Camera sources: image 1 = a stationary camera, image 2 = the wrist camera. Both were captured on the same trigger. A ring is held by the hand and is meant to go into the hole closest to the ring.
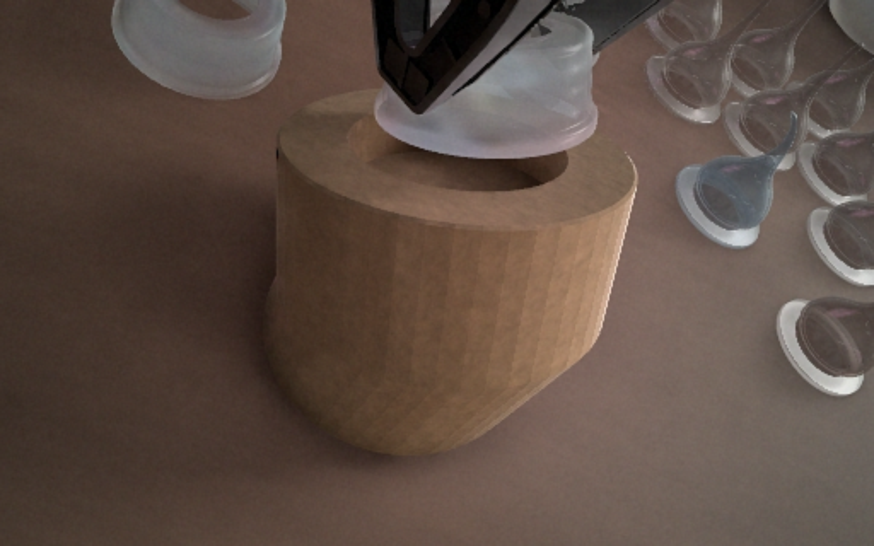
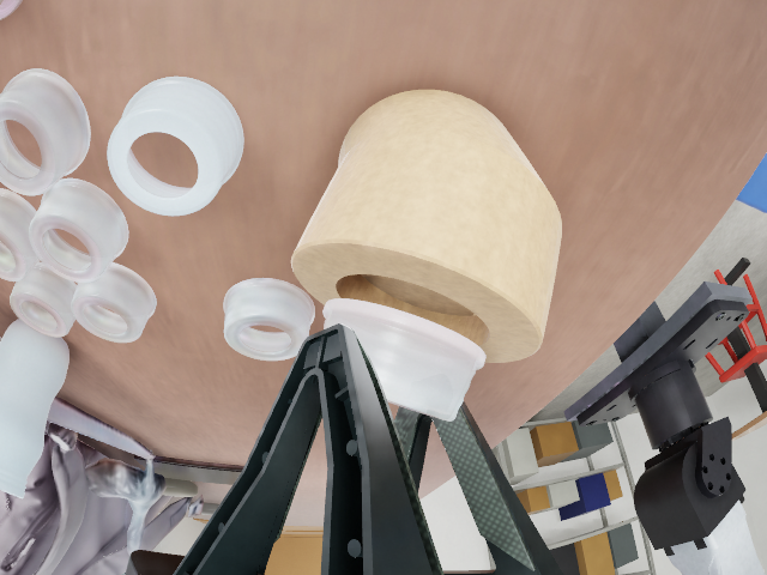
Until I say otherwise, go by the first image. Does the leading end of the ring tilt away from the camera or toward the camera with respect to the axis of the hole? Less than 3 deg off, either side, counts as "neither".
neither
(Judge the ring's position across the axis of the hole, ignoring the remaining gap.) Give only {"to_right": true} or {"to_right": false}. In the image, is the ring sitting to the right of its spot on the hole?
{"to_right": true}
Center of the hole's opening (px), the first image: (458, 144)
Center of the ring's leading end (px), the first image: (485, 115)
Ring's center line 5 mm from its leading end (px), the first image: (486, 91)
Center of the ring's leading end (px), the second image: (404, 333)
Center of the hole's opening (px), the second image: (411, 315)
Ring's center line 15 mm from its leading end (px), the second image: (386, 386)
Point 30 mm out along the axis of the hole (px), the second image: (373, 417)
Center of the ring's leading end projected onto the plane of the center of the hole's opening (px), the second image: (412, 310)
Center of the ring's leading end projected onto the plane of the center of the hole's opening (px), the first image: (480, 146)
